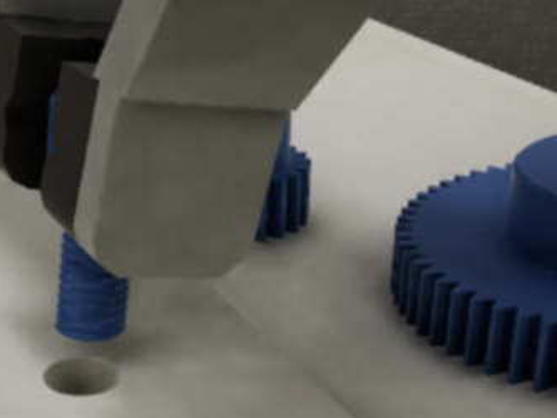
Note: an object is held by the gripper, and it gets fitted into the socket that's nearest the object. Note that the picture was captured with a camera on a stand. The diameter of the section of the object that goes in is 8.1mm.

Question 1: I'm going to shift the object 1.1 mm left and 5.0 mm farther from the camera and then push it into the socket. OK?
No. That move goes the wrong way. Swing the object's rear end 6.3° left, pivoting on its leading end. Shift the object 1.1 mm left and 5.0 mm closer to the camera. Then guide it straight in.
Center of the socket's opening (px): (82, 375)
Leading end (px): (90, 326)
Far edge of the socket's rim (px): (82, 356)
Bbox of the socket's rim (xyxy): [44, 356, 121, 394]
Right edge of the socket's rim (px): (121, 373)
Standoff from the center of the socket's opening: 3.6 mm
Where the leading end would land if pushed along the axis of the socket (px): (91, 353)
